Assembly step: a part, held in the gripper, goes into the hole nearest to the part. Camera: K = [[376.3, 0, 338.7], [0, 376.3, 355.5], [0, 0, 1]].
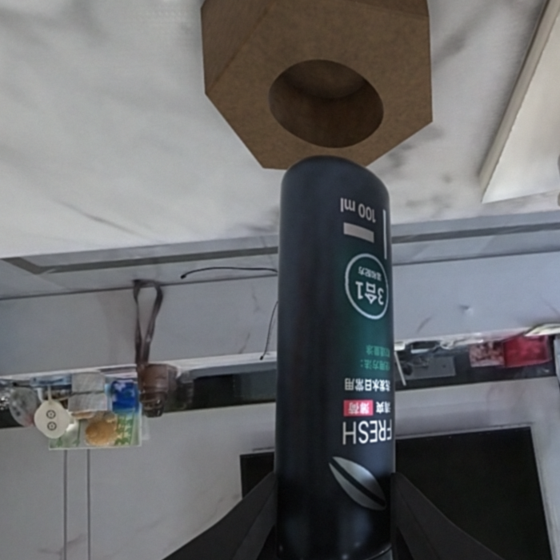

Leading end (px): (337,183)
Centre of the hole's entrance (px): (328,110)
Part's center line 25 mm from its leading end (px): (337,256)
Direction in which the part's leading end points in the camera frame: [0.00, -0.99, 0.12]
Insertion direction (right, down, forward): [-0.09, -0.99, 0.13]
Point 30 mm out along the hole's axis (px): (336,189)
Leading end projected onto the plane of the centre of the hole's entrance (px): (328,98)
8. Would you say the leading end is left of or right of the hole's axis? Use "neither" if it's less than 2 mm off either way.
neither
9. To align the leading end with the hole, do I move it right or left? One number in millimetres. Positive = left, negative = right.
0.4
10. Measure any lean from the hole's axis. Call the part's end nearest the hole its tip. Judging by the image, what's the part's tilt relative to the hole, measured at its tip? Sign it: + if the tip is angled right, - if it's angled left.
5°
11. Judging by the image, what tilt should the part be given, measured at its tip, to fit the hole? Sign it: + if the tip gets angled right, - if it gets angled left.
-5°
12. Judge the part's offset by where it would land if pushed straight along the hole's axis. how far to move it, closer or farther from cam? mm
farther, 5.1 mm
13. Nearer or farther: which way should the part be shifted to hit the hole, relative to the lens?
Farther
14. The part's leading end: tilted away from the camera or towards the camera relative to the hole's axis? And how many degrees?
1 degree towards
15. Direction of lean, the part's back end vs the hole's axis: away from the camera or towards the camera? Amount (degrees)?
1 degree away
